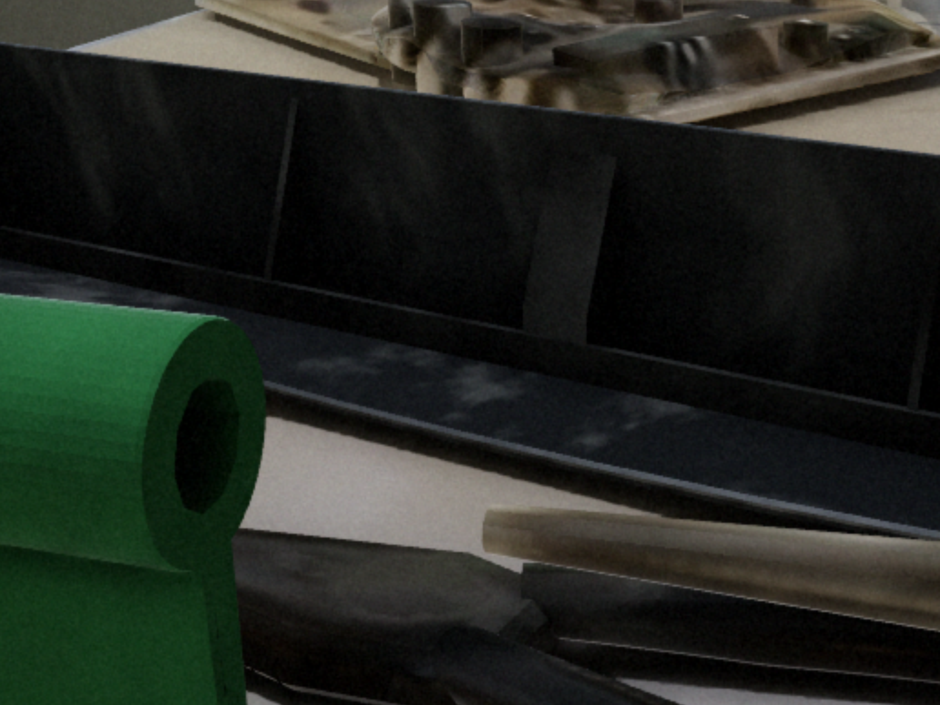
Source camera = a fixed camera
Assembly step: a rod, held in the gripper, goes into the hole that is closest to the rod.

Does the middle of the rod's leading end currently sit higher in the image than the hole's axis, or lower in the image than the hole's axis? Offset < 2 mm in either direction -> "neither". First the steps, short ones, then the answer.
Leading end at [490, 528], hole at [208, 444]
Gap along the axis ≈ 25.7 mm
Pushed straight in, it lands at [211, 489]
Its miss has a component of 44.1 px toward the bottom of the picture
Scale that way ≈ 11.76 px/mm
Offset = 44.1 / 11.76 = 3.8 mm
Answer: Lower
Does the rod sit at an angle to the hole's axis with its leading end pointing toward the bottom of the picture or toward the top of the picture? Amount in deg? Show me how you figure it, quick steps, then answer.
Leading end at [490, 528]
30 mm back along its center line: [863, 576]
If it were straight, that would be at [864, 581]
The difference has a component of 4.9 px toward the top of the picture
At about 13.48 px/mm, that's 4.9 / 13.48 = 0.4 mm
Its rear end leans asin(0.4 / 30) = 1° that way, so its leading end points toward the bottom of the picture
Answer: Down, 1°
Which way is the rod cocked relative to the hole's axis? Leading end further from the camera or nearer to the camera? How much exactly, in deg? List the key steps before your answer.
Leading end at [490, 528]
30 mm back along its center line: [863, 576]
If it were straight, that would be at [864, 581]
The difference has a component of 1.3 px nearer to the camera
At about 1.32 px/mm, that's 1.3 / 1.32 = 1.0 mm
Its rear end leans asin(1.0 / 30) = 2° that way, so its leading end points further from the camera
Answer: Further, 2°
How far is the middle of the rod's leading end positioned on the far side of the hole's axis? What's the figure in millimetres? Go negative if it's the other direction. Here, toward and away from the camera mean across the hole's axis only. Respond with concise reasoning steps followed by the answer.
Leading end at [490, 528], hole at [208, 444]
Gap along the axis ≈ 25.7 mm
Pushed straight in, it lands at [211, 489]
Its miss has a component of 10.5 px further from the camera
Scale that way ≈ 5.44 px/mm
Offset = 10.5 / 5.44 = 1.9 mm
Answer: 1.9
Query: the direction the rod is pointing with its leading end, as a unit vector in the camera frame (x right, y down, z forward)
[-0.93, -0.06, 0.36]
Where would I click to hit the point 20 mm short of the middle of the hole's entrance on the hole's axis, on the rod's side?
[424, 472]
